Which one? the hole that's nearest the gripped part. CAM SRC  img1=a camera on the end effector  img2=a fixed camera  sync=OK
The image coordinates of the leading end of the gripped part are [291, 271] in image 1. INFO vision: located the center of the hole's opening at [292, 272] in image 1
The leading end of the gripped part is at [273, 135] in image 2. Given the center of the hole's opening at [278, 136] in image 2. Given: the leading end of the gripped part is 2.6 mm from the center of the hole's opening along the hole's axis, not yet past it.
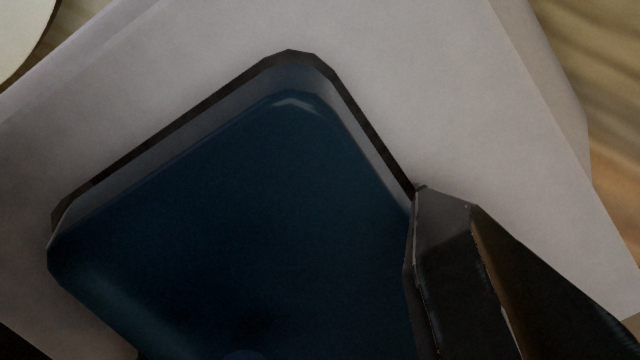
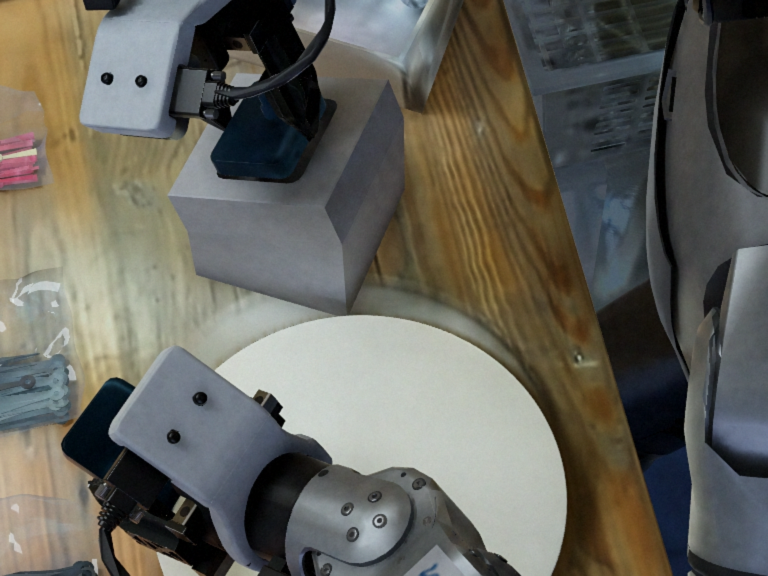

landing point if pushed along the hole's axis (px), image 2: [275, 138]
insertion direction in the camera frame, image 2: [0.29, 0.64, 0.71]
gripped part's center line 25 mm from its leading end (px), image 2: [256, 101]
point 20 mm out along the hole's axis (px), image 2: [265, 109]

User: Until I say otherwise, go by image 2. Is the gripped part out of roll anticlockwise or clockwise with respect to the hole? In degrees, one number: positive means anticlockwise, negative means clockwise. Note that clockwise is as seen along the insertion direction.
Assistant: -1

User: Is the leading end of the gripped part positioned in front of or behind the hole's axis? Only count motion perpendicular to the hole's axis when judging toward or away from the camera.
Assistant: in front

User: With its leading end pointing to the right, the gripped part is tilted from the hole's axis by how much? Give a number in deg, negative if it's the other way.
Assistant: 1
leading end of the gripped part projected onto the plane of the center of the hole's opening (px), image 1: [291, 260]

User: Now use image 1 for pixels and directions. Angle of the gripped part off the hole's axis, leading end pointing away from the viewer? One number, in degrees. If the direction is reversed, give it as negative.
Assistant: 1

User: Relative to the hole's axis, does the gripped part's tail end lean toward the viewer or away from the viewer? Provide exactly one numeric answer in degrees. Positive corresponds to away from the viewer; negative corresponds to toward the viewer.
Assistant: -1
